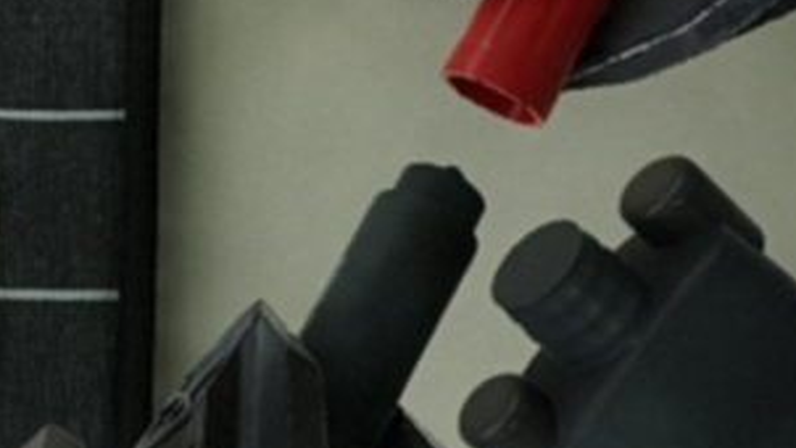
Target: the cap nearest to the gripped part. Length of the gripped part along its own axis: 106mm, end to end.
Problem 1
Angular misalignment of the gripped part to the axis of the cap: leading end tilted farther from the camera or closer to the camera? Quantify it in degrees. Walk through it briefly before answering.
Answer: If it were straight, the gripped part would be seen about 81° from end-on
It's seen about 60° from end-on
Its rear end leans 81 - 60 = 21° closer to the camera, so its leading end points farther from the camera
Answer: 21° farther
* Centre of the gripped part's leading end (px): (456, 168)
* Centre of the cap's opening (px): (491, 99)
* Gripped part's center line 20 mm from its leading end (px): (404, 263)
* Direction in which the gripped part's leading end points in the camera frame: [0.47, -0.79, 0.39]
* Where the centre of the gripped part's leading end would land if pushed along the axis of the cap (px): (491, 100)
